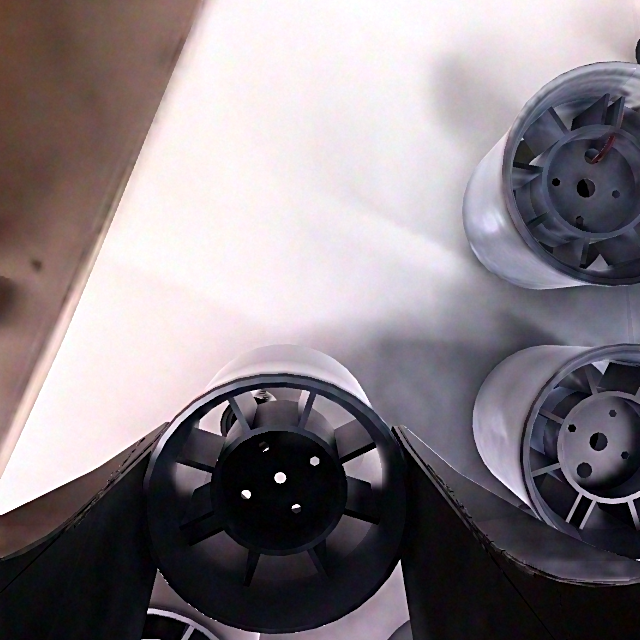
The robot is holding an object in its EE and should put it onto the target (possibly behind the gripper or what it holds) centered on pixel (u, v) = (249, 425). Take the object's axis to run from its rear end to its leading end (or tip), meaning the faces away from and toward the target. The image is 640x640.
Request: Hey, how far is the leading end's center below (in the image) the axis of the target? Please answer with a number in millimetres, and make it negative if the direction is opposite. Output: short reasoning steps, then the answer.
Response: Leading end at (284, 431), target at (249, 425)
Gap along the axis ≈ 7.1 mm
Pushed straight on, it lands at (285, 427)
Its miss has a component of 1.5 px down in the image
Scale that way ≈ 3.28 px/mm
Offset = 1.5 / 3.28 = 0.5 mm
Final answer: 0.5
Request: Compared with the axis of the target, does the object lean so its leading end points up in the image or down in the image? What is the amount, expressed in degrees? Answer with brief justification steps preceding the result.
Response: Leading end at (284, 431)
50 mm back along its center line: (277, 508)
If it were straight, that would be at (273, 481)
The difference has a component of 27.4 px down in the image
At about 4.84 px/mm, that's 27.4 / 4.84 = 5.7 mm
Its rear end leans asin(5.7 / 50) = 7° that way, so its leading end points up in the image
Final answer: Up, 7°
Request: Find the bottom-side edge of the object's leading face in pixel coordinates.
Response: (284, 516)
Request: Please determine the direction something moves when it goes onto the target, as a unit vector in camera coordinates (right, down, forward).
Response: [-0.02, -0.01, 1.00]
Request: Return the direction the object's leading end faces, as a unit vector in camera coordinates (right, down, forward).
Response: [-0.03, -0.12, 0.99]
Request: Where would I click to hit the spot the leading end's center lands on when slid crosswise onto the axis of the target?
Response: (246, 430)
